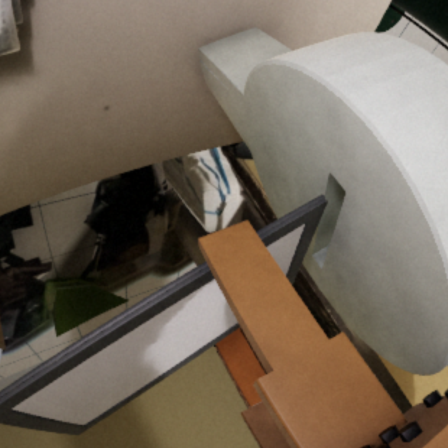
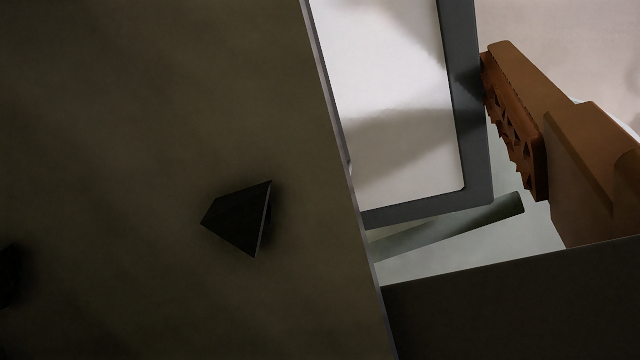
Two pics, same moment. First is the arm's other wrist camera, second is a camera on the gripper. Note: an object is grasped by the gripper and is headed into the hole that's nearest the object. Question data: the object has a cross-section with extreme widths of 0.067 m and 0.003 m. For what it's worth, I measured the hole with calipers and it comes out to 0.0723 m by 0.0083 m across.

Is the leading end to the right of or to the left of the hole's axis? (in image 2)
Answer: Left
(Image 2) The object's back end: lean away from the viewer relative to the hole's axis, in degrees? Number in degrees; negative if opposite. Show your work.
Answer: Leading end at [361, 227]
10 mm back along its center line: [352, 202]
If it were straight, that would be at [342, 201]
The difference has a component of 4.9 px toward the viewer
At about 2.29 px/mm, that's 4.9 / 2.29 = 2.1 mm
Its back end leans asin(2.1 / 10) = 12° that way, so its leading end points away from the viewer
=> -12
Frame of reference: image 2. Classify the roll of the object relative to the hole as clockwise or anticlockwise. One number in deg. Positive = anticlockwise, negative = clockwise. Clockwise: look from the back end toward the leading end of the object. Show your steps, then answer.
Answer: Across its leading end, its midline runs from [242, 253] to [490, 200]
Matched to the hole, that would run from [243, 247] to [492, 205]
So it's rolled about 3° anticlockwise
=> 3
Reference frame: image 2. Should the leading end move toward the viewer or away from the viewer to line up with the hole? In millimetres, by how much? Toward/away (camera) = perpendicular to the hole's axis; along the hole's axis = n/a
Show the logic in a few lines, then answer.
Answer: Image 2: leading end at [361, 227], hole at [388, 246]
Image 1: leading end at [302, 253], hole at [324, 232]
Let g be the gap along the axis, d the offset away from image 2's camera, and s the offset to the right in image 2
s ≈ -2.9 mm
In image 2 it looks 7.9 mm out along the axis: 0.76 g + 0.65 d + 0.01 s = 7.9
In image 1 it looks 2.7 mm across the axis (down is positive): -0.75 d - 0.66 s = 2.7
Solving: g = 11.3 mm, d = -1.0 mm
=> 1.0 mm away
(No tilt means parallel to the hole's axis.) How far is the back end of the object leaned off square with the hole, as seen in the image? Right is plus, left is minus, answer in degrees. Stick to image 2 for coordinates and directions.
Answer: 10°
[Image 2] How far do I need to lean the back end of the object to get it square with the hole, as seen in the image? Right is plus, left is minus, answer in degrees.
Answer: -10°
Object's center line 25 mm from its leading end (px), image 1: [250, 287]
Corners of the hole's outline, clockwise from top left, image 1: [329, 171], [346, 192], [321, 269], [312, 255]
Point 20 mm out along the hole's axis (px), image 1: [280, 257]
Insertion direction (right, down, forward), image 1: [0.84, -0.49, 0.22]
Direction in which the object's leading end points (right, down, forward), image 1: [0.74, -0.48, 0.48]
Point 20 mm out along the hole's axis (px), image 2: [353, 196]
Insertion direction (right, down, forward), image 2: [0.51, 0.69, 0.51]
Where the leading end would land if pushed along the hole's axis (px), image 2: [381, 255]
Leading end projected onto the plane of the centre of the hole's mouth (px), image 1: [327, 238]
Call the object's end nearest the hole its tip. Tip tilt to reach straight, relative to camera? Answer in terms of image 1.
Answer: 16° toward the camera.
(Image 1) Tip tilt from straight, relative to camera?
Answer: 16° away from the camera.
